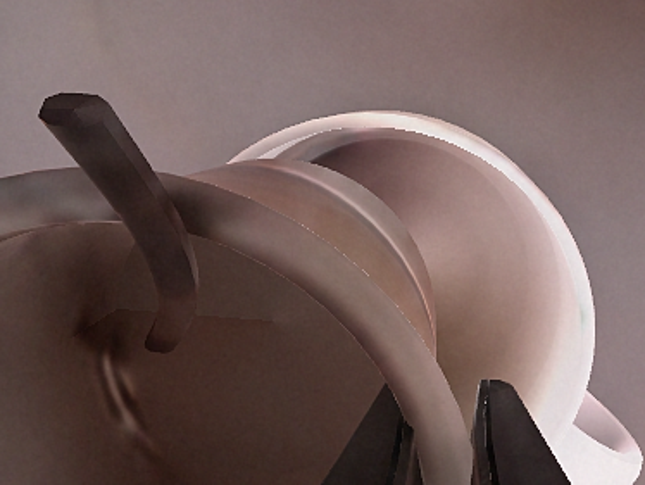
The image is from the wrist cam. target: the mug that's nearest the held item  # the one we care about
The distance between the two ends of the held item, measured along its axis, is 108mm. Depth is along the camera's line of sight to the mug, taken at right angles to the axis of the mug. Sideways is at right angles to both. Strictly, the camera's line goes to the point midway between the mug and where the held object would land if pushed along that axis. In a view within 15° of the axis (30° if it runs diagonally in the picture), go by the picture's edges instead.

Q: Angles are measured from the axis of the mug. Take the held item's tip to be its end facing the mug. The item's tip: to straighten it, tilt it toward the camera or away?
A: Toward, by 4°.
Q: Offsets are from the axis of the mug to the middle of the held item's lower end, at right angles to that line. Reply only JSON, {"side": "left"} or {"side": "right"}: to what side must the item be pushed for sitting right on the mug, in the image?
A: {"side": "right"}
